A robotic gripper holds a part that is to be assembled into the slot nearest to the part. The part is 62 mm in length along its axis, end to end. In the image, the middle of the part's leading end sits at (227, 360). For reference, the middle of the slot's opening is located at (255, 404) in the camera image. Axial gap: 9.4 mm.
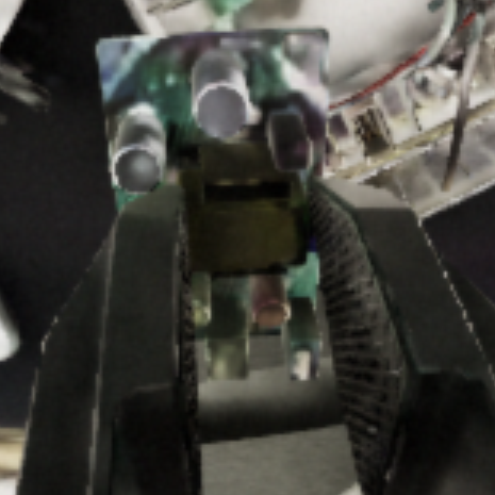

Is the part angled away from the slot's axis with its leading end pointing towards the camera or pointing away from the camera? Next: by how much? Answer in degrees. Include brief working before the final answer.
If it were straight, the part would be seen about 47° from end-on
It's seen about 44° from end-on
Its tail end leans 47 - 44 = 3° towards the camera, so its leading end points away from the camera
Answer: away, 3°

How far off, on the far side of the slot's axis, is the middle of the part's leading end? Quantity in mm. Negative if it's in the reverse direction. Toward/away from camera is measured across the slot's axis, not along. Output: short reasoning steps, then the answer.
Leading end at (227, 360), slot at (255, 404)
Gap along the axis ≈ 9.4 mm
Pushed straight in, it lands at (236, 392)
Its miss has a component of 15.4 px away from the camera
Scale that way ≈ 3.59 px/mm
Offset = 15.4 / 3.59 = 4.3 mm
Answer: 4.3

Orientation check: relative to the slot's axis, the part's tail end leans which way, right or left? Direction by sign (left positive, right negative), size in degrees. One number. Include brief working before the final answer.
Leading end at (227, 360)
50 mm back along its center line: (219, 121)
If it were straight, that would be at (168, 120)
The difference has a component of 48.6 px right
At about 6.67 px/mm, that's 48.6 / 6.67 = 7.3 mm
Its tail end leans asin(7.3 / 50) = 8° that way, so its leading end points left
Answer: -8

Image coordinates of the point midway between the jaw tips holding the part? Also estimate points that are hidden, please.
(238, 191)

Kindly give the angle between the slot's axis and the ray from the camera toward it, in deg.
43°
